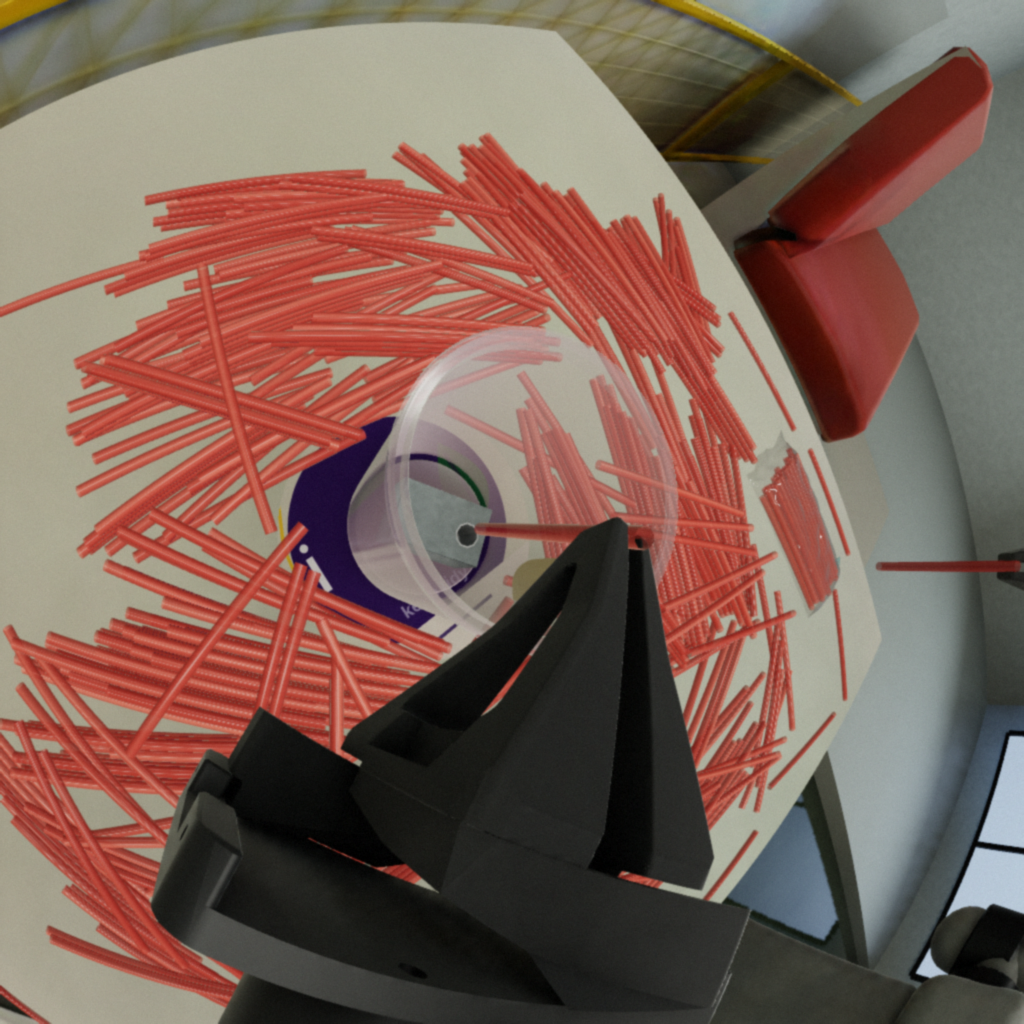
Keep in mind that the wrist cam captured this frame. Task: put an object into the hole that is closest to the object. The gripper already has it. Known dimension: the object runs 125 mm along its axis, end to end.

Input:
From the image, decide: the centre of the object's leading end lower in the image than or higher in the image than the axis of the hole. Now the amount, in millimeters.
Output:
Higher, 1.6 mm

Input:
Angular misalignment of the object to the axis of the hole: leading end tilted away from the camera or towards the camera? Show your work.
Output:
Leading end at (480, 528)
50 mm back along its center line: (521, 531)
If it were straight, that would be at (534, 516)
The difference has a component of 15.7 px towards the camera
At about 2.4 px/mm, that's 15.7 / 2.4 = 6.5 mm
Its tail end leans asin(6.5 / 50) = 7° that way, so its leading end points away from the camera
So: Away

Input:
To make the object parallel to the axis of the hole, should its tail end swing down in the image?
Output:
No

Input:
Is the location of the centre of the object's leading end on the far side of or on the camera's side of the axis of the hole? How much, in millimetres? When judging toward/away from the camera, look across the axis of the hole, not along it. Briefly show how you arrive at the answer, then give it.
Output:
Leading end at (480, 528), hole at (467, 535)
Gap along the axis ≈ 1.8 mm
Pushed straight in, it lands at (478, 529)
Its miss has a component of 12.4 px away from the camera
Scale that way ≈ 2.02 px/mm
Offset = 12.4 / 2.02 = 6.1 mm
So: Far side, 6.1 mm

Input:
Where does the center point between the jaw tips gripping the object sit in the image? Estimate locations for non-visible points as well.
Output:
(615, 534)
